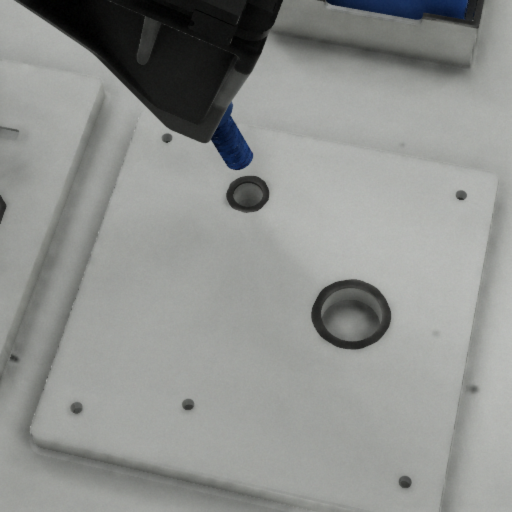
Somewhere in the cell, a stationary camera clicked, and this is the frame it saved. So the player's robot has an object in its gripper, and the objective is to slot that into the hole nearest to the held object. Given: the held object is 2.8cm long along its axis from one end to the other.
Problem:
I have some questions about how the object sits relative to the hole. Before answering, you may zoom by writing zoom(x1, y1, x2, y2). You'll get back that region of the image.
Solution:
zoom(190, 110, 320, 240)
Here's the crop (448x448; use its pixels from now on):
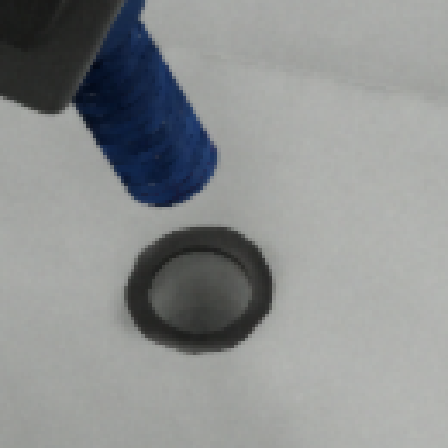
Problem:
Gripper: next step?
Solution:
Tilt the object's back end 21.7° right and 7.8° toward the camera, pivoting on its bottom. Move the object 1.8 mm right. Then slide it straight in.
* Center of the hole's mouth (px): [200, 289]
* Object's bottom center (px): [172, 170]
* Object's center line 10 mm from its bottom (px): [122, 97]
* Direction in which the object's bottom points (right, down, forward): [0.39, 0.54, 0.75]
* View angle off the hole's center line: 31.8°
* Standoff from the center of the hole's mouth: 18.2 mm
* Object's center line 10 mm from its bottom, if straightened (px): [168, 102]
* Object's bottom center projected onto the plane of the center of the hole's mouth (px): [179, 287]
